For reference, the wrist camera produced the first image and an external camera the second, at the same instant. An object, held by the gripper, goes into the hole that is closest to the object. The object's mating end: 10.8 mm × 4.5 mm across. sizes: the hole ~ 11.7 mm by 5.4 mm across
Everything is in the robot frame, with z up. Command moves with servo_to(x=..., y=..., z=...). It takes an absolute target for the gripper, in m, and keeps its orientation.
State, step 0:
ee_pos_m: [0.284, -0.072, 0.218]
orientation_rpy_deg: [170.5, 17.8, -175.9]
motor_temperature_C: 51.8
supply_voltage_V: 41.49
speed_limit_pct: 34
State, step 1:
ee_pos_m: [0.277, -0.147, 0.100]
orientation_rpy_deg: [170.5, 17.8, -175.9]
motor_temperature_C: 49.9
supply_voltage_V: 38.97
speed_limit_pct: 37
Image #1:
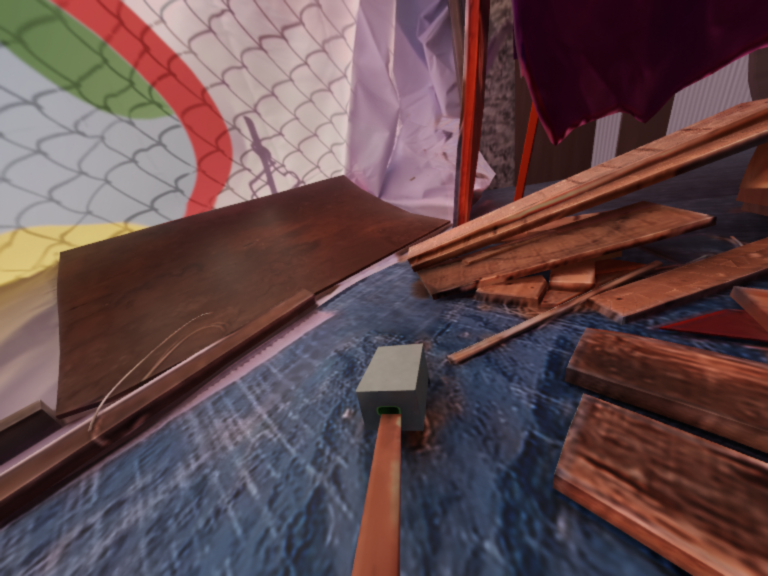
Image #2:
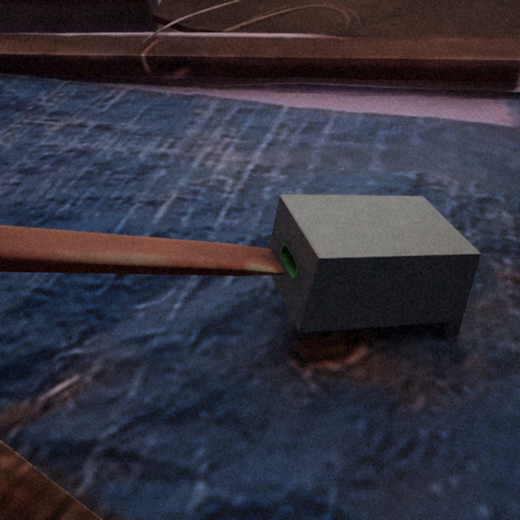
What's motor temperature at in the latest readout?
49.9 C
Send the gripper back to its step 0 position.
servo_to(x=0.284, y=-0.072, z=0.218)
